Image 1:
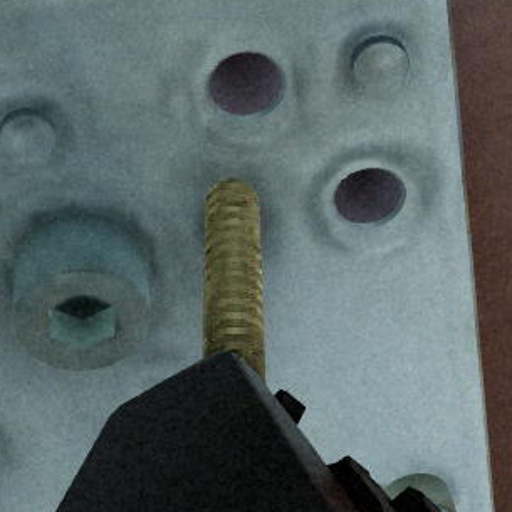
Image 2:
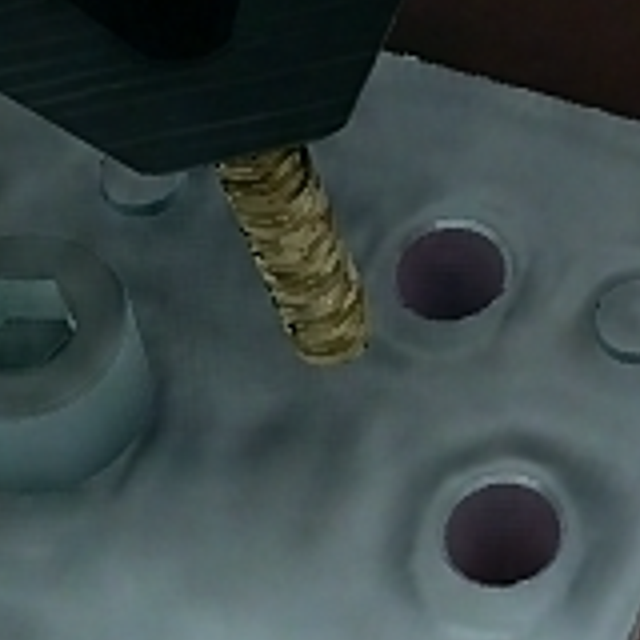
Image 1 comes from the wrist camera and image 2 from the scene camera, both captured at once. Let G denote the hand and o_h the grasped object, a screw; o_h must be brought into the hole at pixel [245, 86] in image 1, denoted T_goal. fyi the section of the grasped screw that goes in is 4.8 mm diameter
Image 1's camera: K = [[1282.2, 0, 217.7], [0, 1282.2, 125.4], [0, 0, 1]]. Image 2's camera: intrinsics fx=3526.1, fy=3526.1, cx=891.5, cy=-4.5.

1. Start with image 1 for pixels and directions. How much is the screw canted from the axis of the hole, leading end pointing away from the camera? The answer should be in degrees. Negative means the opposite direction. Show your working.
If it were straight, the screw would be seen about 37° from end-on
It's seen about 39° from end-on
Its back end leans 39 - 37 = 2° away from the camera, so its leading end points towards the camera
So: -2

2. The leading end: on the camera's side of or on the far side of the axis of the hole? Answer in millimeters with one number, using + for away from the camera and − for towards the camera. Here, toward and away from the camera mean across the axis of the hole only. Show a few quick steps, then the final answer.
Image 1: leading end at [232, 192], hole at [245, 86]
Image 2: leading end at [337, 341], hole at [450, 270]
Let g be the gap along the axis, d the offset away from image 1's camera, and s the offset to the right in image 1
s ≈ -3.1 mm
In image 1 it looks 9.1 mm out along the axis: 0.54 g + 0.84 d + 0.02 s = 9.1
In image 2 it looks -2.9 mm out along the axis: 0.55 g - 0.72 d - 0.42 s = -2.9
Solving: g = 3.6 mm, d = 8.6 mm
So: 8.6

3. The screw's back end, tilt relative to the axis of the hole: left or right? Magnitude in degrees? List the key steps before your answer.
Leading end at [232, 192]
10 mm back along its center line: [233, 268]
If it were straight, that would be at [245, 264]
The difference has a component of 12.9 px left
At about 11.96 px/mm, that's 12.9 / 11.96 = 1.1 mm
Its back end leans asin(1.1 / 10) = 6° that way, so its leading end points right
So: 6° left
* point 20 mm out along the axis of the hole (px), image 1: [277, 226]
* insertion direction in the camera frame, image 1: [-0.10, -0.55, 0.83]
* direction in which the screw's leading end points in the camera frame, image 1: [0.00, -0.59, 0.81]
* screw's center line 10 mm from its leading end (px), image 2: [297, 243]
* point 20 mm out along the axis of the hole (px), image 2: [418, 71]
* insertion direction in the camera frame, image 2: [-0.01, 0.60, 0.80]
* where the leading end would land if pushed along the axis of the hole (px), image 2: [344, 373]
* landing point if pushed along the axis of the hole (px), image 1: [228, 169]

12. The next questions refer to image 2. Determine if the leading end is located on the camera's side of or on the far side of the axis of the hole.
camera's side

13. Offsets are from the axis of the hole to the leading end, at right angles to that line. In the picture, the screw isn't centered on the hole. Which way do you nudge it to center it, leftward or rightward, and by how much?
Rightward, 7.1 mm

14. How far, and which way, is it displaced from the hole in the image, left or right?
7.1 mm left
